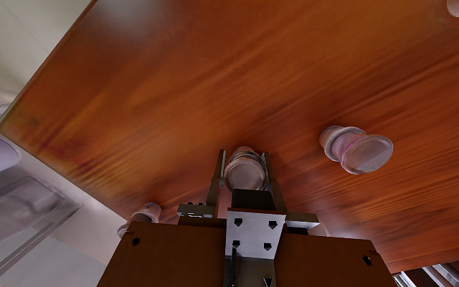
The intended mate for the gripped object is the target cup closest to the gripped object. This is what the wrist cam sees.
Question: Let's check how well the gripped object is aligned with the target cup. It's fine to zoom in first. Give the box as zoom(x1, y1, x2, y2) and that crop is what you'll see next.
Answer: zoom(200, 130, 300, 230)
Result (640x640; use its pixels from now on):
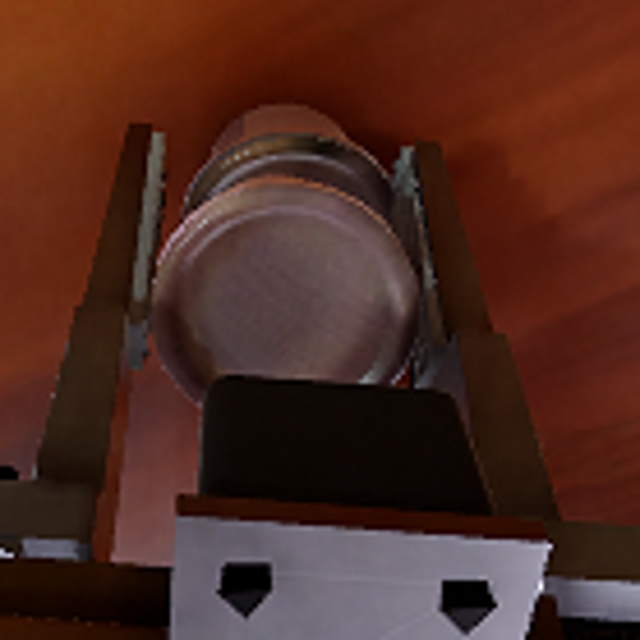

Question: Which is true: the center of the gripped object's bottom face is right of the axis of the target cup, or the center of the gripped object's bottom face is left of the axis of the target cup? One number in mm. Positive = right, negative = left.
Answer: -3.5

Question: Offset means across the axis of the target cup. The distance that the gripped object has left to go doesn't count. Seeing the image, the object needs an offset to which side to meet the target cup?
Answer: The right

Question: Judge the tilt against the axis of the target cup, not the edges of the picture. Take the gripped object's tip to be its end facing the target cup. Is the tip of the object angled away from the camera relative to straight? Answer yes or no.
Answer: yes
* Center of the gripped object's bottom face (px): (274, 253)
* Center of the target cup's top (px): (291, 235)
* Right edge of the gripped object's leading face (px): (358, 244)
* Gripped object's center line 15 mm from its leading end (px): (280, 288)
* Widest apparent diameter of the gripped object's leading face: 167 px
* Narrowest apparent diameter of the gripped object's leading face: 156 px
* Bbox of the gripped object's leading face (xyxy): [191, 174, 358, 331]
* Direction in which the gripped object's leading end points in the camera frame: [0.04, -0.18, 0.98]
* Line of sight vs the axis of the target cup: 36°
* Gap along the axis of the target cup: 5.2 mm
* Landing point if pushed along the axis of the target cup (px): (272, 236)
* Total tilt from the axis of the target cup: 16°
